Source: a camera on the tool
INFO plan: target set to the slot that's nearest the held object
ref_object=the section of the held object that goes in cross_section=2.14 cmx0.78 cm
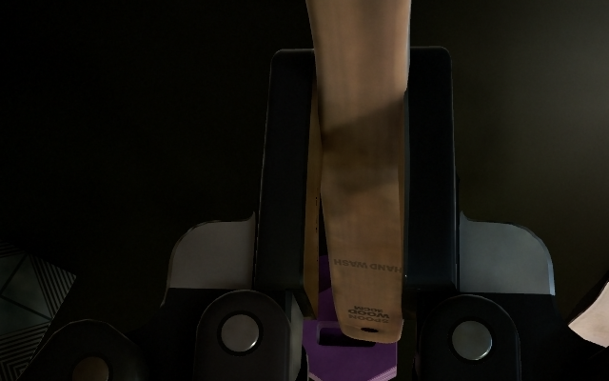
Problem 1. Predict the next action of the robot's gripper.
Twist the held object 6 degrees anticlockwise, as seen from its back end. Shift the held object 10 mm to the left and 2 mm toward the top of the picture. Then guide it straight in.
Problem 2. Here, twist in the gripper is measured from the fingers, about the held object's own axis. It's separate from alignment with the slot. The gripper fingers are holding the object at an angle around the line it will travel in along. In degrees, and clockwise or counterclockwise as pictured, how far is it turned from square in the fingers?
6 degrees, clockwise
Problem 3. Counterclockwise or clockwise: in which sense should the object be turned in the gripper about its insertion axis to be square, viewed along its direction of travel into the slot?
Counterclockwise
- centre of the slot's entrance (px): (345, 334)
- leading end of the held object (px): (371, 332)
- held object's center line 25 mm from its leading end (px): (370, 316)
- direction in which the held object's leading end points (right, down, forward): [0.10, 0.39, 0.91]
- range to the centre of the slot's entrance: 27.9 cm
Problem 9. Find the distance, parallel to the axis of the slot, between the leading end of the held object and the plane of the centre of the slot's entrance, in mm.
Unclear when looking along the axis: probably 8 to 37 mm. A look from the side would settle it.
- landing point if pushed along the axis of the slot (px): (372, 339)
